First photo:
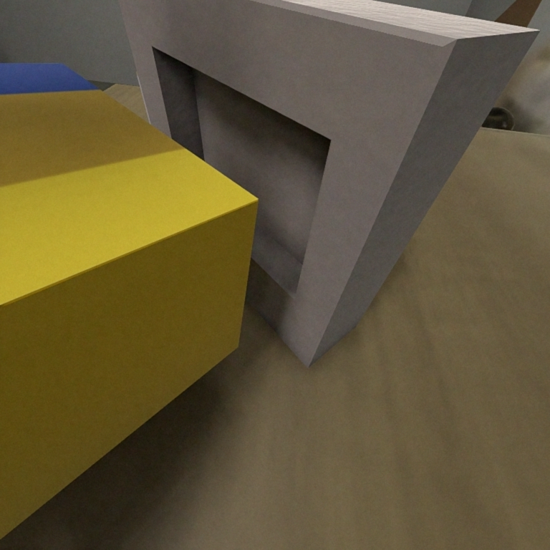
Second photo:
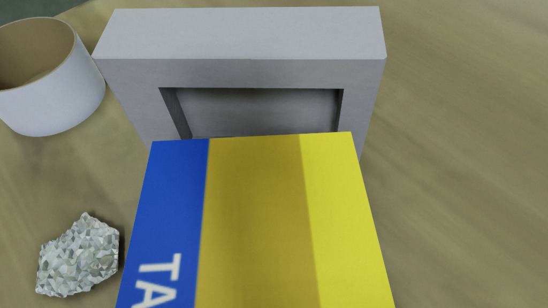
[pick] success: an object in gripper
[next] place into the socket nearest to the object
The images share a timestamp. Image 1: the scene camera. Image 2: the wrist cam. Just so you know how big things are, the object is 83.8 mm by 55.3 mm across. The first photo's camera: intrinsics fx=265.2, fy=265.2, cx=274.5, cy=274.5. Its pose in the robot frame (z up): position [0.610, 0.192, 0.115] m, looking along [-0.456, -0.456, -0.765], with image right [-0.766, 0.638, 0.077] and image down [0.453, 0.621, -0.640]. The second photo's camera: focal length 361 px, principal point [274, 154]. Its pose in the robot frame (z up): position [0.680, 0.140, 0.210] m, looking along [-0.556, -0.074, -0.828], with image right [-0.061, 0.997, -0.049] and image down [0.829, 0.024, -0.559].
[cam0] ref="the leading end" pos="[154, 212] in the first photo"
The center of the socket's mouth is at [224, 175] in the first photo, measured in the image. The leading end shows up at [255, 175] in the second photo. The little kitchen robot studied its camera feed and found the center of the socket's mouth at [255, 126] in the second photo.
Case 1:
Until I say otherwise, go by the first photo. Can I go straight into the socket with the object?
No. Tilt the object's back end 8.5 deg further from the camera, pivoting on its leading end. Shift the object 0.0037 m toward the top of the picture and 0.0006 m further from the camera. Then push it straight in.

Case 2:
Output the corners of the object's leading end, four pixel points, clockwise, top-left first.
[62, 63], [258, 199], [238, 346], [113, 217]

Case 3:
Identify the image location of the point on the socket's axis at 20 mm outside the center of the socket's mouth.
[171, 193]

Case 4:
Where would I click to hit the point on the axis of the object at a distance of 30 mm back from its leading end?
[40, 251]

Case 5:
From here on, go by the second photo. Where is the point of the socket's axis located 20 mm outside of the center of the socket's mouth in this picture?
[251, 159]

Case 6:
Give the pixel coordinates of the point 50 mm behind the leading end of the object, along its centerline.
[257, 277]

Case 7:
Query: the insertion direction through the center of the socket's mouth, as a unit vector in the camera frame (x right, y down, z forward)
[0.06, -0.83, 0.56]

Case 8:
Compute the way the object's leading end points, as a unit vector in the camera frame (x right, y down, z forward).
[-0.05, -0.77, 0.64]

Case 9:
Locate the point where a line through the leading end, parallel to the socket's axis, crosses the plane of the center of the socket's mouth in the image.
[260, 129]

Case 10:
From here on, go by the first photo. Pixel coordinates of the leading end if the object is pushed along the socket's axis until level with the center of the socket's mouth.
[229, 185]

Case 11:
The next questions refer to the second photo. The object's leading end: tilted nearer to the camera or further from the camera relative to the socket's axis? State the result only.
further

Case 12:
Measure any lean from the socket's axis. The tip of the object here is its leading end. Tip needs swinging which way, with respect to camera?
Toward the camera.
